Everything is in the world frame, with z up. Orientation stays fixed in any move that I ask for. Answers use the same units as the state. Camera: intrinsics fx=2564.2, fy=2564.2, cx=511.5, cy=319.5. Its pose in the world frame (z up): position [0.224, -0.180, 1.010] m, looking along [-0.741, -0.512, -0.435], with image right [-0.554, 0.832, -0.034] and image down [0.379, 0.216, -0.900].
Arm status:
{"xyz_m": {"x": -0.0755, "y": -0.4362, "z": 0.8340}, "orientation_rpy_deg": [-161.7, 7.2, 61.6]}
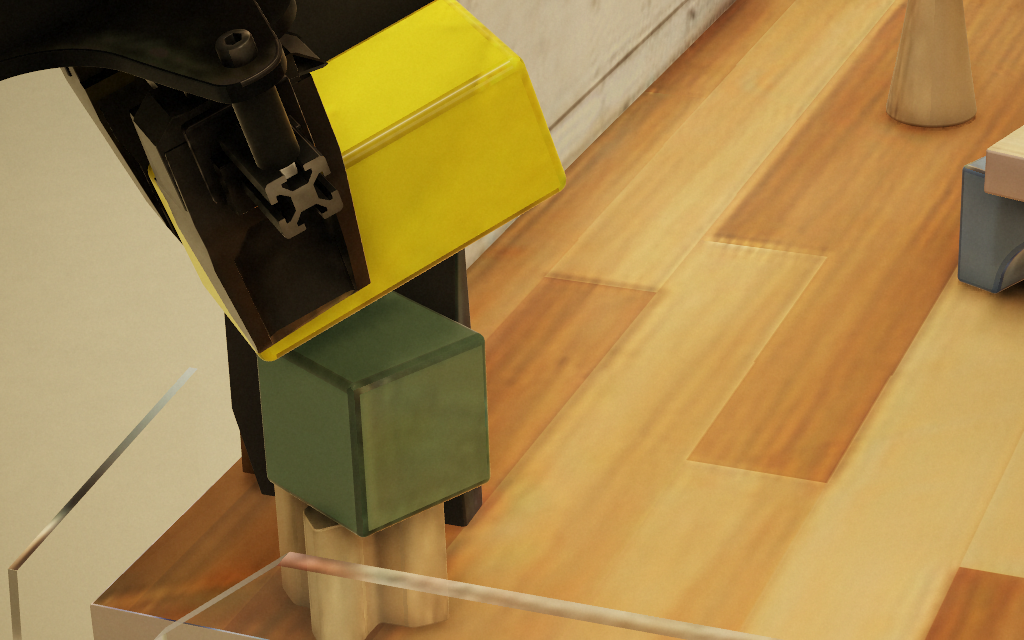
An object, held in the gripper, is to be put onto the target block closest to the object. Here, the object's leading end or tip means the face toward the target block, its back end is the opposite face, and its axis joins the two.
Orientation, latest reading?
[-161.7, 7.2, 61.6]
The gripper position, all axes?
{"x": -0.0755, "y": -0.4362, "z": 0.8340}
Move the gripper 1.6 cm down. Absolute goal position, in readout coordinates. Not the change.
{"x": -0.0755, "y": -0.4362, "z": 0.8180}
